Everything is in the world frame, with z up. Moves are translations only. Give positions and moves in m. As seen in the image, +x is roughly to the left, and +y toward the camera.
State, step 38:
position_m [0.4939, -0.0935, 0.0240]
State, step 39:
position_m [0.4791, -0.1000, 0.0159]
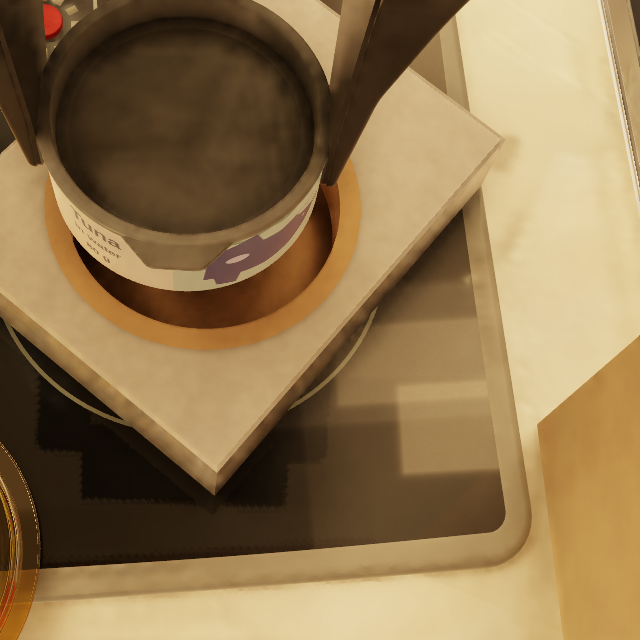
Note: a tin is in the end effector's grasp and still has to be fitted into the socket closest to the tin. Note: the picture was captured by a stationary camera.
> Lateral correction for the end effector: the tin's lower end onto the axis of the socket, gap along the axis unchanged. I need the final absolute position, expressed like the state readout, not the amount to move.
[0.4753, -0.0947, 0.0159]

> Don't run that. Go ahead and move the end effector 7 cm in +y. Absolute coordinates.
[0.4791, -0.0300, 0.0159]

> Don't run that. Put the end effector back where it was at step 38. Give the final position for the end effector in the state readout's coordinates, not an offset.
[0.4939, -0.0935, 0.0240]
